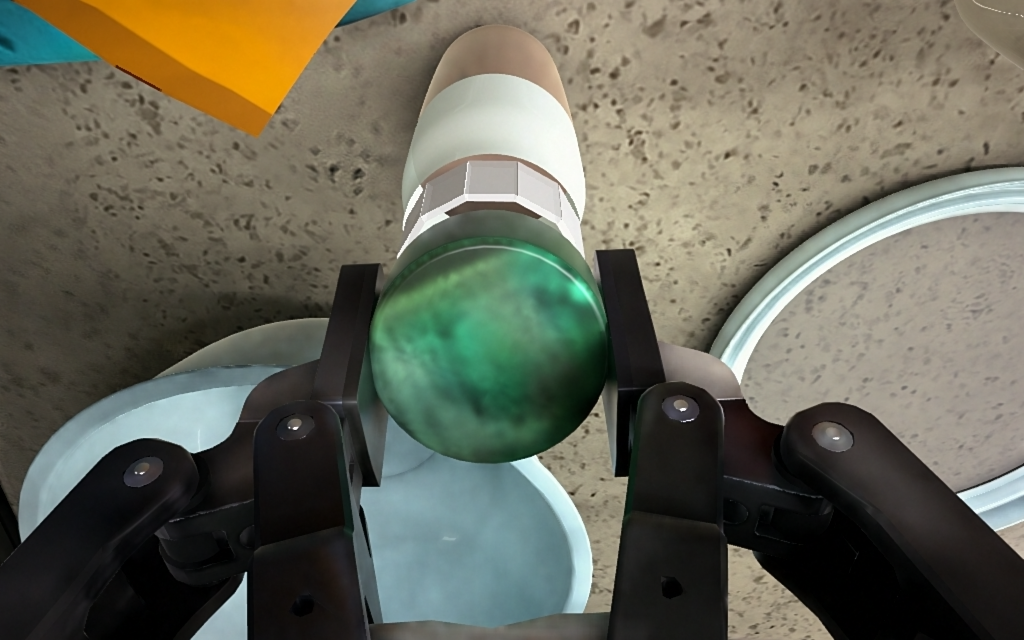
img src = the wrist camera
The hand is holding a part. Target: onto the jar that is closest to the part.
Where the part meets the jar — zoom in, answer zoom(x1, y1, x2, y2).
zoom(290, 70, 670, 450)
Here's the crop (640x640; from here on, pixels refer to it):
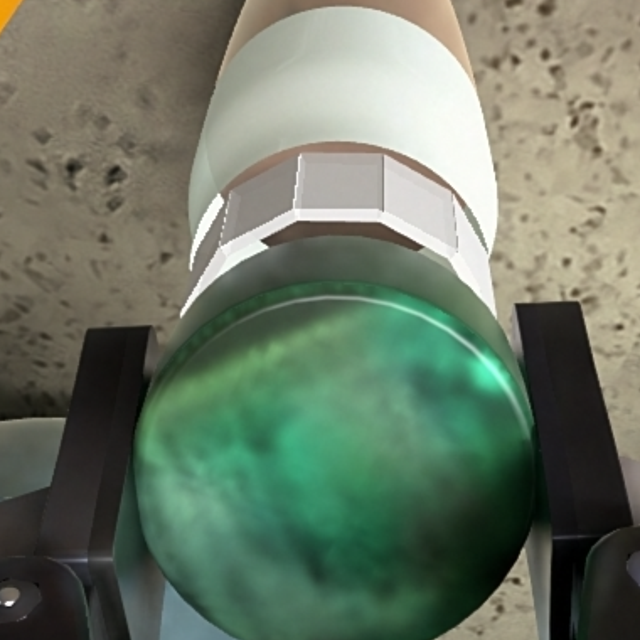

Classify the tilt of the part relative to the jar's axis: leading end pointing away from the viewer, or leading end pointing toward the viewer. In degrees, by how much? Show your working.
Leading end at [338, 419]
10 mm back along its center line: [337, 456]
If it were straight, that would be at [336, 475]
The difference has a component of 18.1 px toward the viewer
At about 7.57 px/mm, that's 18.1 / 7.57 = 2.4 mm
Its back end leans asin(2.4 / 10) = 14° that way, so its leading end points away from the viewer
Answer: Away, 14 deg

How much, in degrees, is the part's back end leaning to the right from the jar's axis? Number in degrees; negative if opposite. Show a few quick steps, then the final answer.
Leading end at [338, 419]
10 mm back along its center line: [337, 456]
If it were straight, that would be at [336, 475]
The difference has a component of 0.1 px to the left
At about 9.61 px/mm, that's 0.1 / 9.61 = 0.0 mm
Its back end leans asin(0.0 / 10) = 0° that way
Answer: 0

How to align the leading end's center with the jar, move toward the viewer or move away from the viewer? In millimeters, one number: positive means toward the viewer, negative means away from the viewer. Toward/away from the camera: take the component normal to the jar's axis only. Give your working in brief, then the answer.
Leading end at [338, 419], jar at [339, 349]
Gap along the axis ≈ 7.1 mm
Pushed straight on, it lands at [340, 383]
Its miss has a component of 34.3 px away from the viewer
Scale that way ≈ 7.29 px/mm
Offset = 34.3 / 7.29 = 4.7 mm
Answer: 4.7
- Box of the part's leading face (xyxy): [153, 234, 522, 585]
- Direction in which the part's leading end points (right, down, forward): [-0.01, -0.38, 0.93]
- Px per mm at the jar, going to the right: 8.8
